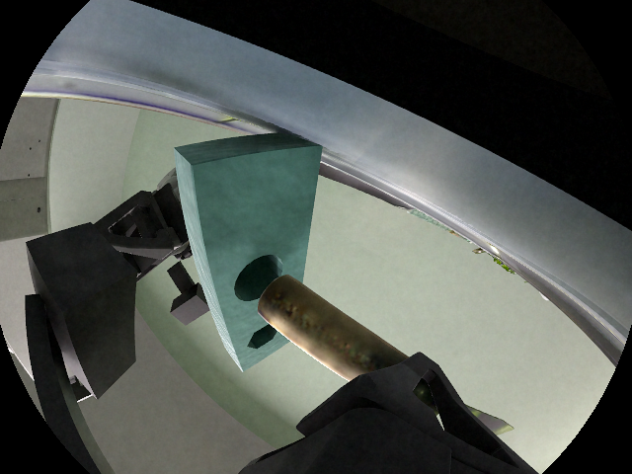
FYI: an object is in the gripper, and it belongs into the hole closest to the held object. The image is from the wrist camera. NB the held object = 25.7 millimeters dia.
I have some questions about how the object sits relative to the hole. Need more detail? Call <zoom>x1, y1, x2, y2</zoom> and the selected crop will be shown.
<zoom>190, 220, 400, 430</zoom>
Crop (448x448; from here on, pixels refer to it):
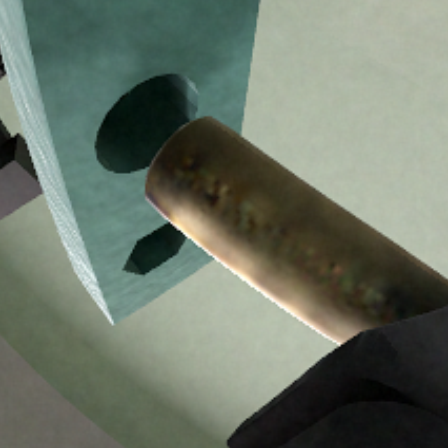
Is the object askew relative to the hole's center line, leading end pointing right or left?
left
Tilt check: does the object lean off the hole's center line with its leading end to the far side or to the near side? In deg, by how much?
13.1° to the near side
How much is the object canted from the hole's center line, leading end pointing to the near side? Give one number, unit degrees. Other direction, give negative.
13.1
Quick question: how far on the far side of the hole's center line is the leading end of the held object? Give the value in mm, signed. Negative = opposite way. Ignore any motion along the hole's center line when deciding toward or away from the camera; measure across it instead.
-3.1
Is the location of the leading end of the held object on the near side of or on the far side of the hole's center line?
near side
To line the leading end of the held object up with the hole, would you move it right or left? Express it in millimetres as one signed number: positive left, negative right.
-0.1
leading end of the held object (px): (174, 153)
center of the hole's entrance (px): (149, 126)
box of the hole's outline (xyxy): [94, 74, 198, 173]
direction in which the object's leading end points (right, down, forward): [-0.80, -0.52, 0.29]
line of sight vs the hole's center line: 54.5°
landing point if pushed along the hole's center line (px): (144, 121)
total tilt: 15.2°
